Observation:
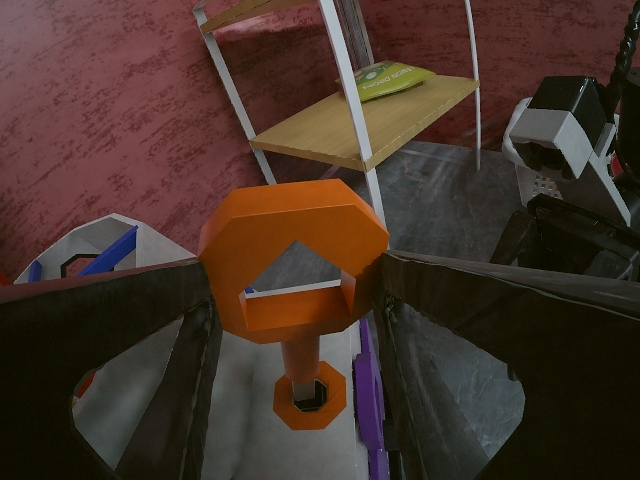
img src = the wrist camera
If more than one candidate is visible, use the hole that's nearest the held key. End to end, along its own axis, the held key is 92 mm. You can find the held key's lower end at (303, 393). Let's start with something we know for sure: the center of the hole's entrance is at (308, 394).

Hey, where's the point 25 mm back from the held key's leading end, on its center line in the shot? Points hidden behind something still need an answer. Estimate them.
(301, 365)
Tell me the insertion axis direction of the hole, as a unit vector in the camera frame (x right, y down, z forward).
[0.25, 0.72, 0.64]
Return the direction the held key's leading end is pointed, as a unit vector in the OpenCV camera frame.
[-0.01, 0.80, 0.60]
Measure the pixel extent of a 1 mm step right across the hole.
2.3
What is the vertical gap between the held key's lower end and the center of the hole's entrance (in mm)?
2.4
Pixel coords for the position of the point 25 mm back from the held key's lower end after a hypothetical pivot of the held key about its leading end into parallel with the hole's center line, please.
(282, 370)
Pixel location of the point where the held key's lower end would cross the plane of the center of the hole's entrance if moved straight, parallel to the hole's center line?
(305, 395)
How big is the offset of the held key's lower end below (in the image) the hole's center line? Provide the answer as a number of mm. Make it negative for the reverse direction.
0.3
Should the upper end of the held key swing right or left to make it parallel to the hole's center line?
Left
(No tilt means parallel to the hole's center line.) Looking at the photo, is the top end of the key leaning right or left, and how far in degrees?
Right, 15.1°
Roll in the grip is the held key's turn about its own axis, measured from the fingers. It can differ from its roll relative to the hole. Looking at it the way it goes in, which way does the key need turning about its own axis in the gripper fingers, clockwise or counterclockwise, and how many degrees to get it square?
9.3° clockwise
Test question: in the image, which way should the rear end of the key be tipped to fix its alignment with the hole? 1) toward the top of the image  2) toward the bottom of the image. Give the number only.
2
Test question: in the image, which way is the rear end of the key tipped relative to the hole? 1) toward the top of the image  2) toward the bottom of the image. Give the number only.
1
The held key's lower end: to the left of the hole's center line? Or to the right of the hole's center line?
Left
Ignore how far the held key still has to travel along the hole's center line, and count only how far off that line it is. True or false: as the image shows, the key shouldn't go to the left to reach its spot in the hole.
True
